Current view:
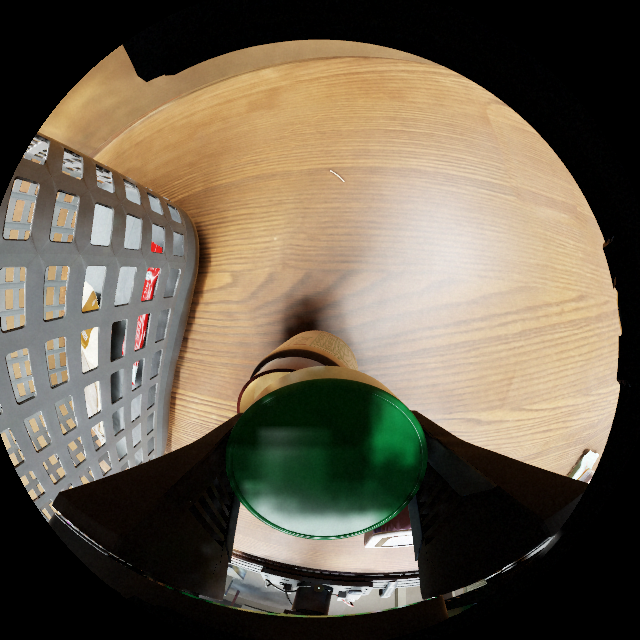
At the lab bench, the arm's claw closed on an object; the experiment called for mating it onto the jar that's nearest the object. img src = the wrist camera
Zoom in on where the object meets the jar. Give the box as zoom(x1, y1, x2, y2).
zoom(180, 270, 510, 600)
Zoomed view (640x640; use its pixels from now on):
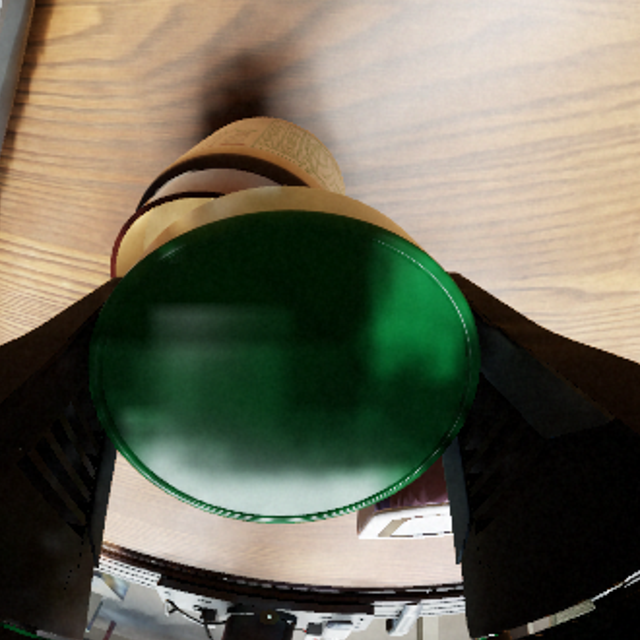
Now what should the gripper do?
Tilt the object's rear end 6° to the left and 13° away from the viewer, pivoting on its leading end. Shift the object 18 mm to the left and 11 mm away from the viewer. Then slide it straight on.
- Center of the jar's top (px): [213, 297]
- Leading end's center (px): [283, 346]
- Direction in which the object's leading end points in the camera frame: [-0.01, 0.04, 1.00]
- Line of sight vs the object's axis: 29°
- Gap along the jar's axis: 23 mm
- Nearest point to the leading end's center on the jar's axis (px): [186, 351]
